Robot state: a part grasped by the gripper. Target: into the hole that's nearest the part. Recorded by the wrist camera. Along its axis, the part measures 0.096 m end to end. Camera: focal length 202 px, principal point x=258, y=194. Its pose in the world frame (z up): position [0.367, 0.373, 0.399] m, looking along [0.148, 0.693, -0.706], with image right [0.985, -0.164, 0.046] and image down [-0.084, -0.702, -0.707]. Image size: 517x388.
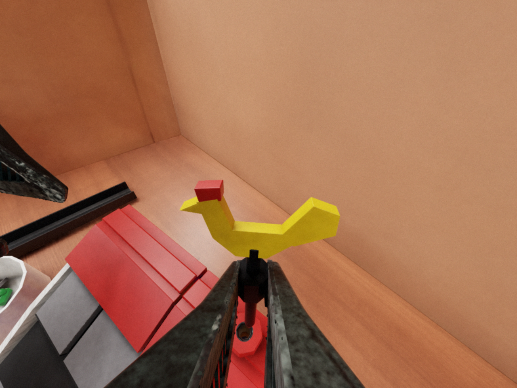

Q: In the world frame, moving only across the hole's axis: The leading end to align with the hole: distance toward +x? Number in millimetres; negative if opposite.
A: -2.8
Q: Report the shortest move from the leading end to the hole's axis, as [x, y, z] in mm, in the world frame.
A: [-2.8, 1.1, 0.0]
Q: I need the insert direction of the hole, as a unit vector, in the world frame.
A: [0.00, 0.00, -1.00]
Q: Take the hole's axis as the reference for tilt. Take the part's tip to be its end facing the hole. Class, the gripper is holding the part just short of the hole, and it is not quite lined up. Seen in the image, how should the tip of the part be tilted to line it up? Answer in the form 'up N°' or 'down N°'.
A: up 9°
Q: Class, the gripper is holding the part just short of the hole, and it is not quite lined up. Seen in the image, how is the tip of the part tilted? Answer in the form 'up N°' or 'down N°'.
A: down 9°
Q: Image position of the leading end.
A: x=249, y=325
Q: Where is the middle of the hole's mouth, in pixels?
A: x=244, y=331
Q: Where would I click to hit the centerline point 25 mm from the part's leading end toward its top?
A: x=250, y=303
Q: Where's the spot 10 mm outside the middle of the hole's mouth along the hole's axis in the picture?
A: x=244, y=327
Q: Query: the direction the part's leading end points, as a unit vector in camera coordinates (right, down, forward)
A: [-0.05, 0.81, 0.58]
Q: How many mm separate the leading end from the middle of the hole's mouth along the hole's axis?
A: Can't tell exactly from nearly end-on: about 12 to 29 mm. A side view would settle it.
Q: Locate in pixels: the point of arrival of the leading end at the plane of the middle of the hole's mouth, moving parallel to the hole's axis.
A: x=249, y=332
